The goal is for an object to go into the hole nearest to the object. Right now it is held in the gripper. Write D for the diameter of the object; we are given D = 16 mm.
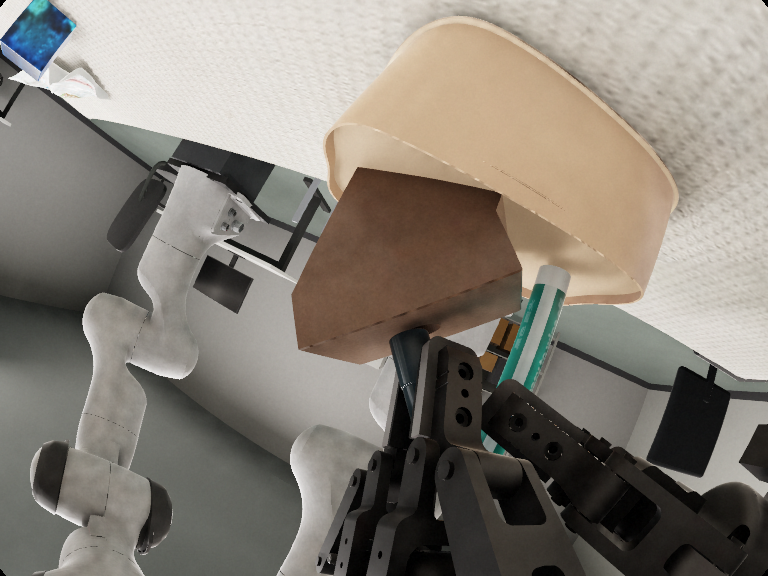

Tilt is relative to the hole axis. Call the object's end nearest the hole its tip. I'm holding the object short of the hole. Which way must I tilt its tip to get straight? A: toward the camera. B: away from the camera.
A
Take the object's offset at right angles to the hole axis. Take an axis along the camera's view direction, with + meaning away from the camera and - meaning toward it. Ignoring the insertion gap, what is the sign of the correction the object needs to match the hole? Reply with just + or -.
+
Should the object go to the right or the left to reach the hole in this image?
The right
